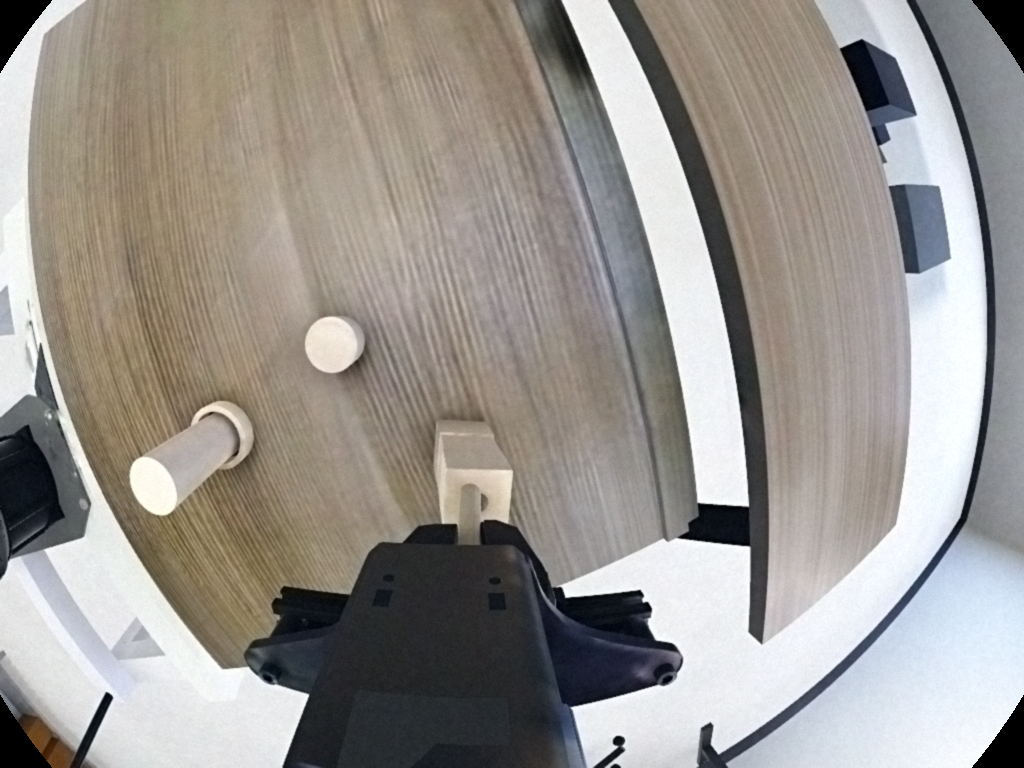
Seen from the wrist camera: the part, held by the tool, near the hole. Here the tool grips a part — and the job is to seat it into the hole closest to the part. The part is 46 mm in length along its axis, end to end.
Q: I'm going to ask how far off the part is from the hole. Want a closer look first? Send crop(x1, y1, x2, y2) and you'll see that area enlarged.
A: crop(410, 430, 520, 540)
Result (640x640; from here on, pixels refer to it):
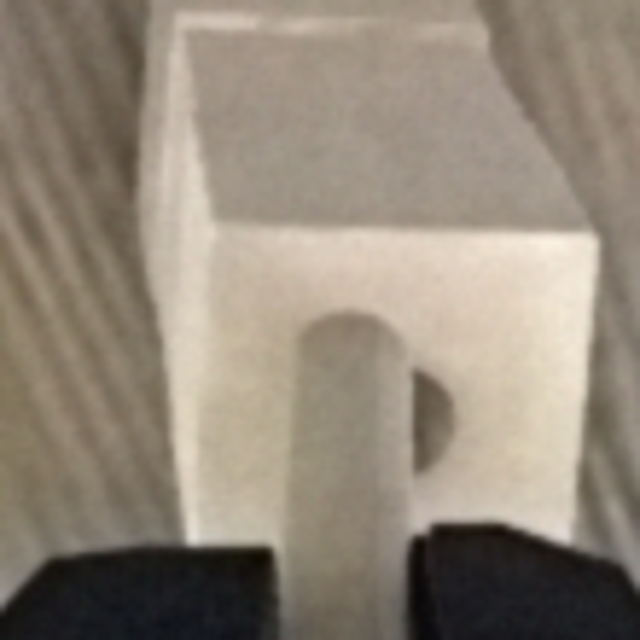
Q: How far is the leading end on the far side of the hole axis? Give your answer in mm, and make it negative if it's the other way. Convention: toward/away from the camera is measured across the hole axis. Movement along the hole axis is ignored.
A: -8
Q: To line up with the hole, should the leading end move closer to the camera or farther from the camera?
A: farther
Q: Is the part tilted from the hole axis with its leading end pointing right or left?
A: right
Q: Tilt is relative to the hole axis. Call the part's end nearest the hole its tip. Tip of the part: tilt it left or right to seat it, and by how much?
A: Left by 9°
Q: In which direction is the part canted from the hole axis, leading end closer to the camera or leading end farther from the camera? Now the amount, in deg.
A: closer, 3°
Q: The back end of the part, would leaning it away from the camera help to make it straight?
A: No
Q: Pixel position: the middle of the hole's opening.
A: (392, 424)
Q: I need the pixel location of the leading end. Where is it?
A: (350, 360)
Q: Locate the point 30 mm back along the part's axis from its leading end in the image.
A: (345, 601)
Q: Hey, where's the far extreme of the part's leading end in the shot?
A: (367, 409)
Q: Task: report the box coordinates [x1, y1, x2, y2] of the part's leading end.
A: [290, 308, 410, 410]
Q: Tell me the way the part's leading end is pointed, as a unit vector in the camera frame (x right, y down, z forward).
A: [-0.08, -0.26, 0.96]
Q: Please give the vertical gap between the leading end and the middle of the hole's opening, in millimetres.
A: 3 mm
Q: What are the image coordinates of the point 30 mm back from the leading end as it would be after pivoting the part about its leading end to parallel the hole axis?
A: (416, 564)
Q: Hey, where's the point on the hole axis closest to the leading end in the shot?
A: (398, 441)
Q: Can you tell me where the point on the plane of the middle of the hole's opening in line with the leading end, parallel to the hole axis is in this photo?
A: (345, 343)
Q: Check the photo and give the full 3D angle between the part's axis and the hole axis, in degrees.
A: 10°
